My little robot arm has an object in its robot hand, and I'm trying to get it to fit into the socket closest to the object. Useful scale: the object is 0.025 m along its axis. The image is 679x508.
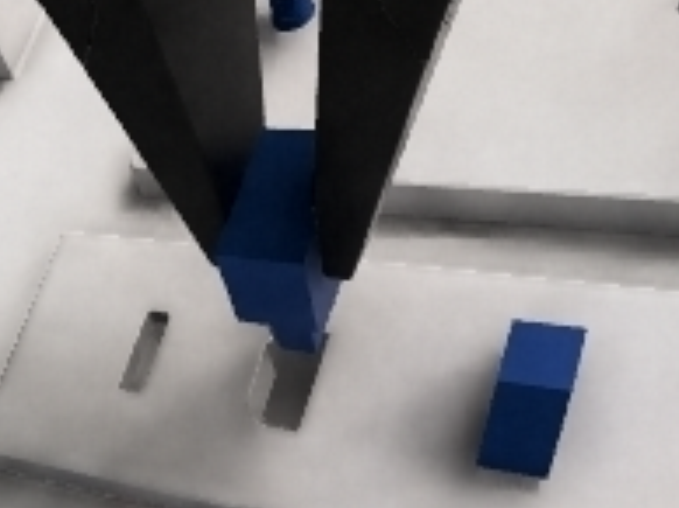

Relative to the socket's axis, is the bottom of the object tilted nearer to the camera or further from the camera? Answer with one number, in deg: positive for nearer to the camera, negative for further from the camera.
0
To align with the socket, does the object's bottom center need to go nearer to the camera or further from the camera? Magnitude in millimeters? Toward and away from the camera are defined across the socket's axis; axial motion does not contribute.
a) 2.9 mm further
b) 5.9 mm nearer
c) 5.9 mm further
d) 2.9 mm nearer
b
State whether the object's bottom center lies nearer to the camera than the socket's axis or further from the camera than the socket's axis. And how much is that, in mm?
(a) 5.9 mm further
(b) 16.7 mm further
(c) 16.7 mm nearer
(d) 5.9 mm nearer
a
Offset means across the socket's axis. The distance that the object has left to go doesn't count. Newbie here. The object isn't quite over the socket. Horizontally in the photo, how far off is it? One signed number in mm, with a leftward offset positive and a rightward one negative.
-6.0 mm
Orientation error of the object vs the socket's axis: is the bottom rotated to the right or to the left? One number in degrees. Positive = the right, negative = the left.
1
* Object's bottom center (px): (307, 305)
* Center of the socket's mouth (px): (285, 377)
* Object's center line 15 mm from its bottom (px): (293, 243)
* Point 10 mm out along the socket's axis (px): (276, 344)
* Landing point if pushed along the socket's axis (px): (313, 338)
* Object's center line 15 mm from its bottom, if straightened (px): (295, 243)
